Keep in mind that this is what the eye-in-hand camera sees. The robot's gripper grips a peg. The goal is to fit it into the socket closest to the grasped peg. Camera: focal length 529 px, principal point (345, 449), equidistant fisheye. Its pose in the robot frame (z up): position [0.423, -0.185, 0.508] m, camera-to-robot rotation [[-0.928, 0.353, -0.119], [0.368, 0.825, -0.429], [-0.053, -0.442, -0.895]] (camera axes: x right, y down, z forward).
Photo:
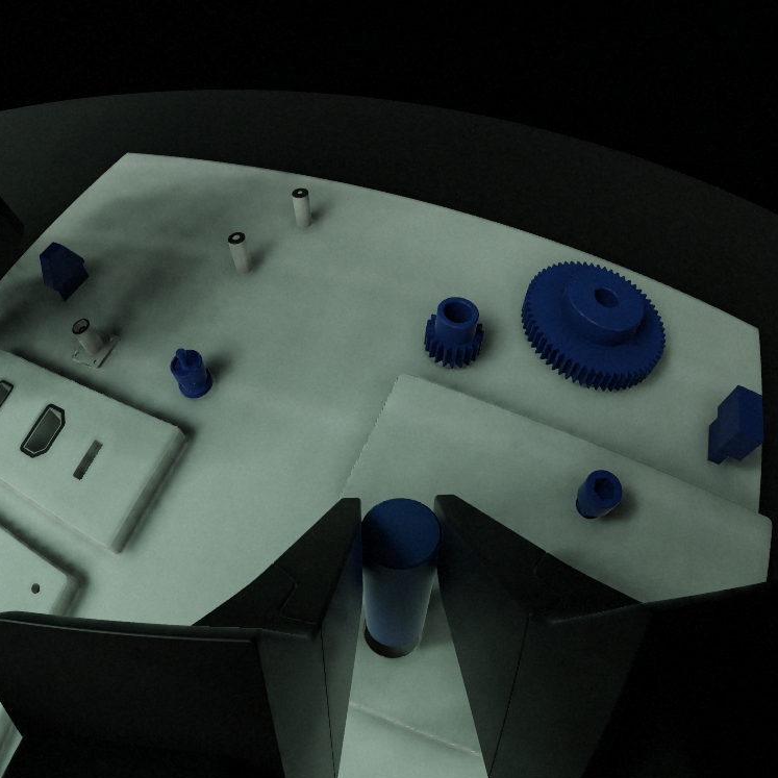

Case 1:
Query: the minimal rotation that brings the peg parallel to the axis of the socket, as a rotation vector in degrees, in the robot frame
[-11, 4, 0]

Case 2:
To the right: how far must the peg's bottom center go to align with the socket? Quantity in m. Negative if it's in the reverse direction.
-0.0003

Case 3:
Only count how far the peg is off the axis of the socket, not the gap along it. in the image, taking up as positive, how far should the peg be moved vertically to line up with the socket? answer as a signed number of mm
-1.5 mm

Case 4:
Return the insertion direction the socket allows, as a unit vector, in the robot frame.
[0.00, 0.00, -1.00]

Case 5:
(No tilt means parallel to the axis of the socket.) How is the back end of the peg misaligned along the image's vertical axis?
Tilted up

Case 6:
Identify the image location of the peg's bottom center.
(395, 620)

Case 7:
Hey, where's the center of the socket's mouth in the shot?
(393, 628)

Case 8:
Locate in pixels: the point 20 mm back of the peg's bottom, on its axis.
(397, 591)

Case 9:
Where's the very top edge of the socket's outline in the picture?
(392, 599)

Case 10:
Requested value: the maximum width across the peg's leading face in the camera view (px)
58

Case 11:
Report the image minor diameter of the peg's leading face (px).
53

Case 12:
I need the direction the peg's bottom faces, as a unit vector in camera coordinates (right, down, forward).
[0.06, 0.62, 0.78]

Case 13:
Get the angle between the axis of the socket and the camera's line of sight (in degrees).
7.1

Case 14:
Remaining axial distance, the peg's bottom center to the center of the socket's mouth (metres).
Unclear when looking along the axis: probably 0.0000 to 0.0150 m. A look from the side would help.

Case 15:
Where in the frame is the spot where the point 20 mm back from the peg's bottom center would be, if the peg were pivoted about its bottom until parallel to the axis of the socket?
(398, 608)

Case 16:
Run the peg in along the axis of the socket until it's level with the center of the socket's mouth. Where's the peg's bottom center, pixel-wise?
(394, 623)
